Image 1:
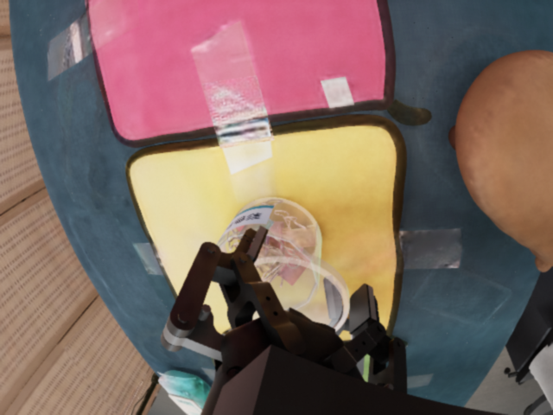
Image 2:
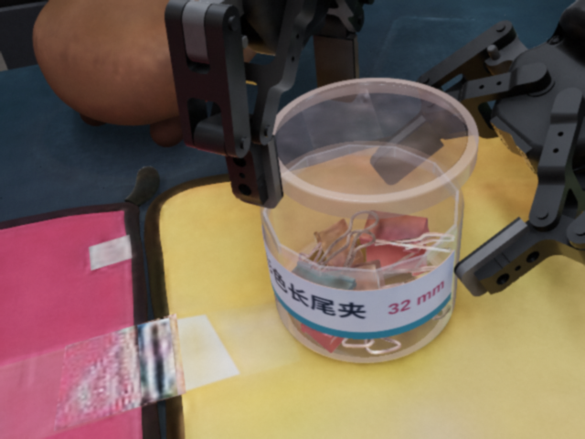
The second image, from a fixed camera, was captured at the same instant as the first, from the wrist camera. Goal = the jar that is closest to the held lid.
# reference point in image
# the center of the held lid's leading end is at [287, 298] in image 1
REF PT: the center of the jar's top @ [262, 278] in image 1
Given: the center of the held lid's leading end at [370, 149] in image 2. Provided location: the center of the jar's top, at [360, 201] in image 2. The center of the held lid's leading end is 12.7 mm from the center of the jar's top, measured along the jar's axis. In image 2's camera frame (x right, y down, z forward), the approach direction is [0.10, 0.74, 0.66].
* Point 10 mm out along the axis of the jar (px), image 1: [259, 286]
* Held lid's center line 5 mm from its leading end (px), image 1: [286, 303]
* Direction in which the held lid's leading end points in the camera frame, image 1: [0.18, -0.44, 0.88]
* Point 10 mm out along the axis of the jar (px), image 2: [359, 184]
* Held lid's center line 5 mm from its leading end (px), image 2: [370, 140]
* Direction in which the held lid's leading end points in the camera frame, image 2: [0.09, 0.74, 0.67]
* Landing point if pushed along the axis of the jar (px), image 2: [370, 170]
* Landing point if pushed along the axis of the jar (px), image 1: [289, 288]
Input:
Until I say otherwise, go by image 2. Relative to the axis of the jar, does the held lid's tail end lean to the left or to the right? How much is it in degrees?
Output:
0°
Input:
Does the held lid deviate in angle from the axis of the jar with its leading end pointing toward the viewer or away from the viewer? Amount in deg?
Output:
Away, 1°
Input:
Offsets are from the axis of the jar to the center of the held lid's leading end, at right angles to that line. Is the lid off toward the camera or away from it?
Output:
away
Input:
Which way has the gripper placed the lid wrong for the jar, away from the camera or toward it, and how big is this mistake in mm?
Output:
Away from the camera, 23.4 mm.
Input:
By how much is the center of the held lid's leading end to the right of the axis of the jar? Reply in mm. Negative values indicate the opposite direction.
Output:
5.5
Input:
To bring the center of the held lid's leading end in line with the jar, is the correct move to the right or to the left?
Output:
Left
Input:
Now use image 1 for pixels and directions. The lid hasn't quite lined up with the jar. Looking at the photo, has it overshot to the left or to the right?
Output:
It has overshot to the right.
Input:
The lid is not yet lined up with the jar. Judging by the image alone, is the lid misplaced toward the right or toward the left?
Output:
Toward the right
